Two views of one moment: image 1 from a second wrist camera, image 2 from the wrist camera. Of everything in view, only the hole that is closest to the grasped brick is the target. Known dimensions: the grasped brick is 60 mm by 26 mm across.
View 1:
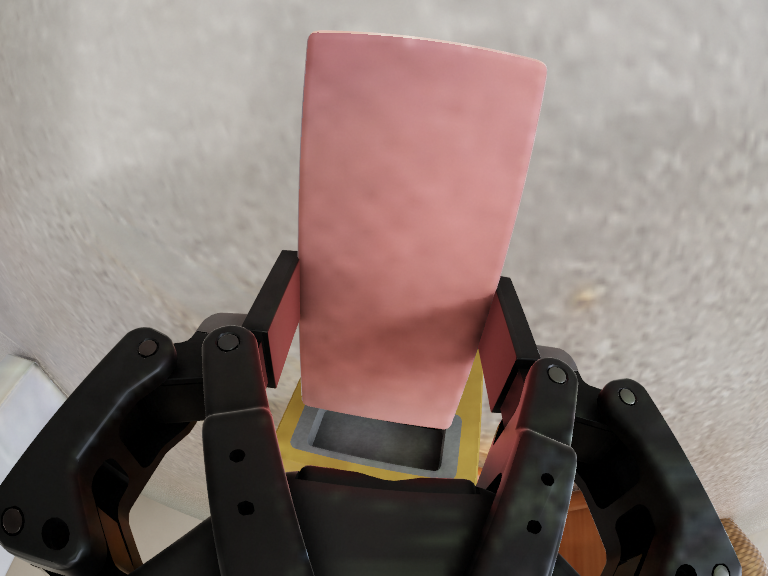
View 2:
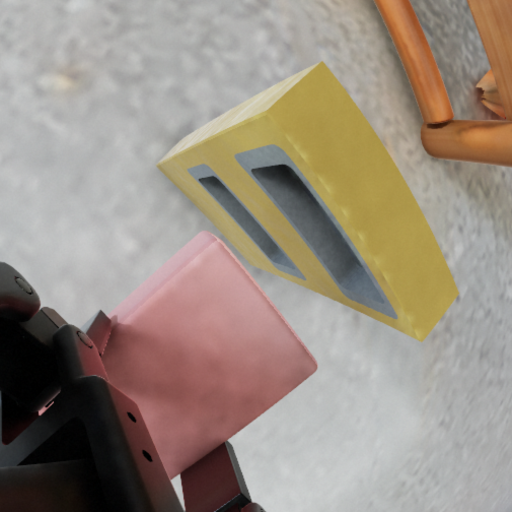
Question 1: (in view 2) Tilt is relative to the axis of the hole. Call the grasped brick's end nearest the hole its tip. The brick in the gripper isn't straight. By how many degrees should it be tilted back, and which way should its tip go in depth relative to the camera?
5°, tip away from the camera

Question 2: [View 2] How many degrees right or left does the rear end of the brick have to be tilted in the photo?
6° right.

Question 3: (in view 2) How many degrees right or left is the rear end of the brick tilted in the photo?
6° left.
